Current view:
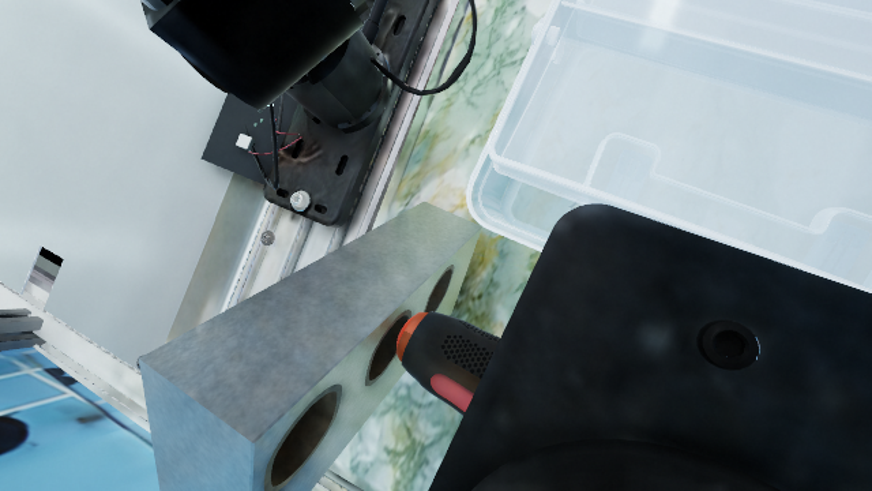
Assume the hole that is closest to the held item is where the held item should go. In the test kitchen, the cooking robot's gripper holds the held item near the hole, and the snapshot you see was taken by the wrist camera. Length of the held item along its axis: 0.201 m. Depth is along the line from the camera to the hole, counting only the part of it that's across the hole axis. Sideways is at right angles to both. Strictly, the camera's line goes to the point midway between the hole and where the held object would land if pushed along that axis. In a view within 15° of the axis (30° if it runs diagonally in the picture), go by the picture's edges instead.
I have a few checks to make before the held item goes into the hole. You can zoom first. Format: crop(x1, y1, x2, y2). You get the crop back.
crop(340, 220, 530, 410)
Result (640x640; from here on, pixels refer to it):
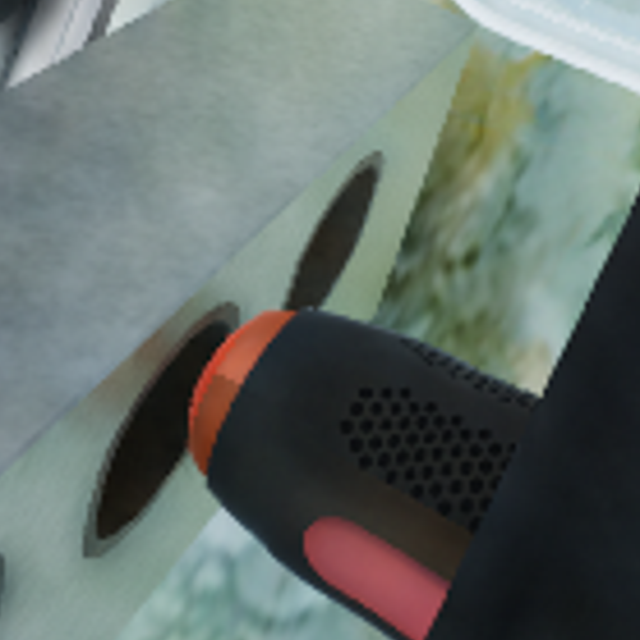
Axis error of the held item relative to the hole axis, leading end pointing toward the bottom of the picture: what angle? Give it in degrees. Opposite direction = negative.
-0.7
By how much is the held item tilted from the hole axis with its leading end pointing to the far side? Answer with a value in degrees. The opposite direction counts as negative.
0.7
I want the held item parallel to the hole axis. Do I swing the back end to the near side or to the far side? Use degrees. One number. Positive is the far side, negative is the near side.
0.7
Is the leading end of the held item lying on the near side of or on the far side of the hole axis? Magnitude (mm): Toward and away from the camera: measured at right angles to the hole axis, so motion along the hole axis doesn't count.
Can't tell exactly from this view: somewhere between 20 mm to the near side and 11 mm to the near side. I'd look again from closer, or from another side.
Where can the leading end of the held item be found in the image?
(213, 371)
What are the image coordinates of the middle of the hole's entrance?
(165, 427)
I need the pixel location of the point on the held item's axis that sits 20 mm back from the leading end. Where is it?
(365, 457)
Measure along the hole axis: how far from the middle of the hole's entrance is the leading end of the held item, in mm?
5 mm
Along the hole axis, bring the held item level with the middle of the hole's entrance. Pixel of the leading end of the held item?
(174, 349)
